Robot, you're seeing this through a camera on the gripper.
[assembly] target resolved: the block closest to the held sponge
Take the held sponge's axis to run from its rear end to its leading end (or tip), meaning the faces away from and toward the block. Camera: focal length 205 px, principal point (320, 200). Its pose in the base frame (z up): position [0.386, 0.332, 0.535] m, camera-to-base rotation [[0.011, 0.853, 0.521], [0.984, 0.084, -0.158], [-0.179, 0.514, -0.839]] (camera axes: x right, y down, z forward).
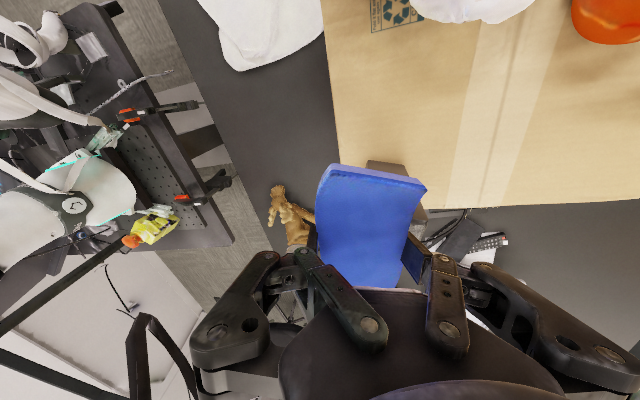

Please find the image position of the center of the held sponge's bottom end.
(358, 232)

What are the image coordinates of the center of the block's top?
(394, 230)

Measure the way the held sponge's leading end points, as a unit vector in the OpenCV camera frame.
[0.04, -0.46, 0.89]

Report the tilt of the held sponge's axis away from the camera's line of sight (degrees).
37°

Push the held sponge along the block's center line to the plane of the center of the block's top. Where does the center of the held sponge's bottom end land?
(358, 223)

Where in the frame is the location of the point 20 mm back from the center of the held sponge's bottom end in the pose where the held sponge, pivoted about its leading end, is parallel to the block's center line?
(357, 249)

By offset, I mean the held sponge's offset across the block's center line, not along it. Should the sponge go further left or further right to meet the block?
right

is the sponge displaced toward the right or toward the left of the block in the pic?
toward the left

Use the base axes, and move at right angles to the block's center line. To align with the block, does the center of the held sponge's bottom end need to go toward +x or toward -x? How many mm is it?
+x, 4.1 mm

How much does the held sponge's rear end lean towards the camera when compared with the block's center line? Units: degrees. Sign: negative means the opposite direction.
+2

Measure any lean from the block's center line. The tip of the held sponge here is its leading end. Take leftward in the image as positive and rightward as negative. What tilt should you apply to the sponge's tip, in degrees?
-9°

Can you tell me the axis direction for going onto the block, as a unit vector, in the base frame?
[0.00, 0.00, -1.00]

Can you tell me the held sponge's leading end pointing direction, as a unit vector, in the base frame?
[0.07, -0.14, -0.99]

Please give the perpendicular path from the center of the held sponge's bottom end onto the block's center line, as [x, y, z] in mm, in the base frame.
[4.1, 31.0, 0.0]

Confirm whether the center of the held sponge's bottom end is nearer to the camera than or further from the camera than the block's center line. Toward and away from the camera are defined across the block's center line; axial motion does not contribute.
nearer

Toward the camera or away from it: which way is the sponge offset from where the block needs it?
Toward
